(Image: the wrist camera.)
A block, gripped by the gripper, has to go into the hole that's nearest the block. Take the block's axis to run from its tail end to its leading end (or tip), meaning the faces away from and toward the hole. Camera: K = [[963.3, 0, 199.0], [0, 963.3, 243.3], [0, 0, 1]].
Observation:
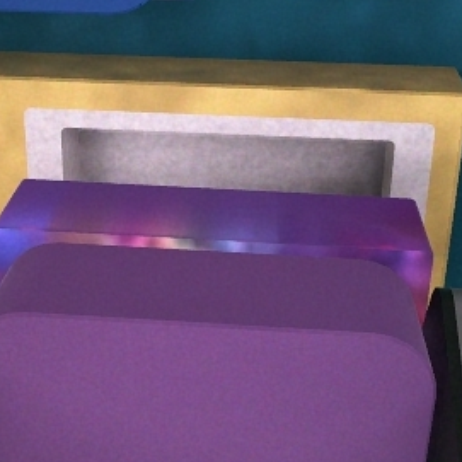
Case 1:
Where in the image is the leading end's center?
[213, 278]

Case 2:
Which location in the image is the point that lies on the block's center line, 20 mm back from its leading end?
[204, 341]

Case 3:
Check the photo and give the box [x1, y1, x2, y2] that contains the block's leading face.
[19, 178, 418, 372]

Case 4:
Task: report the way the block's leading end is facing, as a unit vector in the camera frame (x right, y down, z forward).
[0.07, -0.42, 0.91]

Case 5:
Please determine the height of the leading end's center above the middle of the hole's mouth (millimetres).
33.2

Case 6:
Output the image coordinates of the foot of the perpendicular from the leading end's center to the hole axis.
[209, 293]

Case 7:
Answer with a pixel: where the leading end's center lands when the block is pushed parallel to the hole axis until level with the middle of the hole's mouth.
[227, 200]

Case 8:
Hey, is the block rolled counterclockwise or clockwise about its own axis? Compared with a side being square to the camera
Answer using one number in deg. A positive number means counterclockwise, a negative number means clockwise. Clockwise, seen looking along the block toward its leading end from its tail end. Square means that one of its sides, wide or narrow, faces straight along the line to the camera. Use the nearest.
5

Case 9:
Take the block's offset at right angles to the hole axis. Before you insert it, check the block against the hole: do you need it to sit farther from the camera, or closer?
Farther

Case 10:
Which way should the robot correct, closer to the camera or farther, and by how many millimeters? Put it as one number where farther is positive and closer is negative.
+2.8 mm

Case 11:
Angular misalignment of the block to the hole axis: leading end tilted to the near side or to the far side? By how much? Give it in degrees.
0°

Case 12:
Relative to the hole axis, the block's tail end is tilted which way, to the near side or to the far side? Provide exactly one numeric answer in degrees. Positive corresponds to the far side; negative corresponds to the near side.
0
